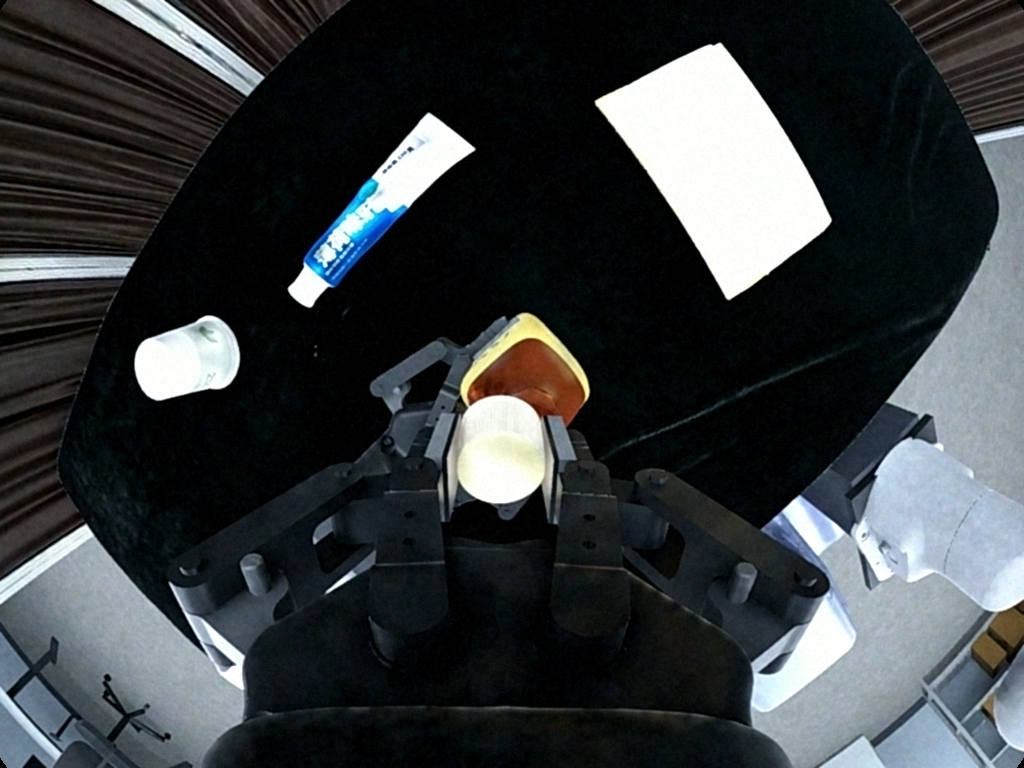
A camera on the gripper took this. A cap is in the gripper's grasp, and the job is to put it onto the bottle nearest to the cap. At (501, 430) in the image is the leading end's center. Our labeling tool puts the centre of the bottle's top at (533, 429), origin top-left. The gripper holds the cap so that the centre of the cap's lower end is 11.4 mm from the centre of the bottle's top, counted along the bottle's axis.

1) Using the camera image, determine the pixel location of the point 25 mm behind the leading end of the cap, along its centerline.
(501, 470)
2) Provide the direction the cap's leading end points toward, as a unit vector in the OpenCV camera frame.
[-0.01, -0.43, 0.90]
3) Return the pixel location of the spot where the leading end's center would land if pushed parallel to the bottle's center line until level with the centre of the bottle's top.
(502, 422)
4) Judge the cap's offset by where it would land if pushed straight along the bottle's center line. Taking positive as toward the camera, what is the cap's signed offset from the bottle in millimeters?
+3.5 mm
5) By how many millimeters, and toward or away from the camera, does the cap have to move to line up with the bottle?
3.5 mm away from the camera.
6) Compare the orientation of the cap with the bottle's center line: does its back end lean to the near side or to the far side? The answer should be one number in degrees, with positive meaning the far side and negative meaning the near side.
13
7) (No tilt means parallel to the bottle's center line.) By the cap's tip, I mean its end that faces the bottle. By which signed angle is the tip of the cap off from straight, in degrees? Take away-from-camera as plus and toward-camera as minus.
-13°
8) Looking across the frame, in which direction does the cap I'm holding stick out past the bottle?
To the left.
